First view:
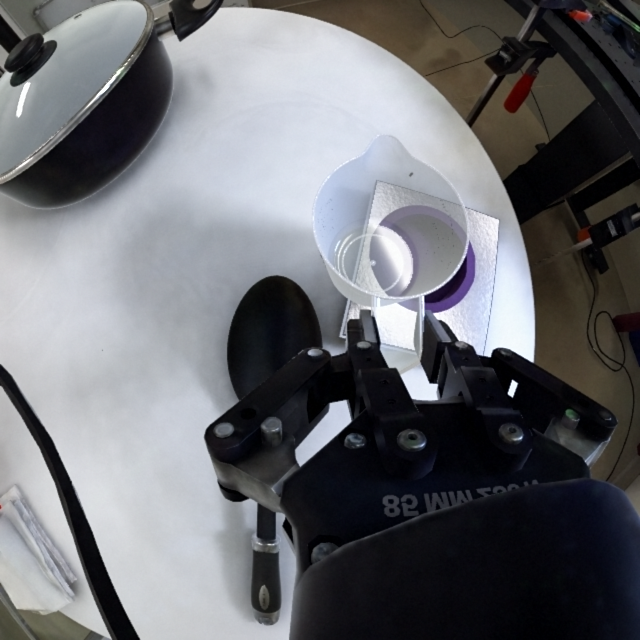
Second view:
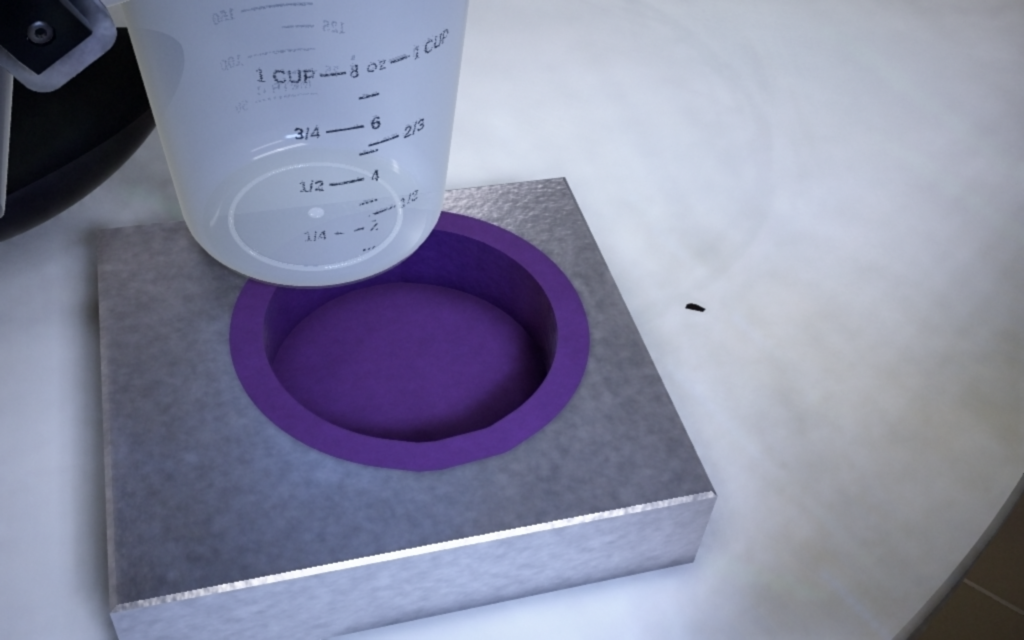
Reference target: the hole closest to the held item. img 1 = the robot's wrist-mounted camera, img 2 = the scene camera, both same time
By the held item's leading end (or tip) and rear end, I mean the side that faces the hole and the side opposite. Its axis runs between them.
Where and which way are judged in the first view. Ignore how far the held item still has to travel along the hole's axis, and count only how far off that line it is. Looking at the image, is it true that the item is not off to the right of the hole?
Yes
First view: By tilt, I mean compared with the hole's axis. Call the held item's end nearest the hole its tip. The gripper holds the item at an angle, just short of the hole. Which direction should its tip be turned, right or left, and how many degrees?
Left, 3 degrees
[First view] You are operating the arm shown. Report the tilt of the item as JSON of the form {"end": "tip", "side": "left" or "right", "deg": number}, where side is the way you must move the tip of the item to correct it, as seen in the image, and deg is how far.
{"end": "tip", "side": "left", "deg": 3}
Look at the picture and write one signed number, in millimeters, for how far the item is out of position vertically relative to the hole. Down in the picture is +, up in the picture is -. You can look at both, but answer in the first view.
+7.7 mm
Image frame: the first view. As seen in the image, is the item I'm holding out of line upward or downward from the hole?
downward
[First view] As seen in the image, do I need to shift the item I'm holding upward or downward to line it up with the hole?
upward
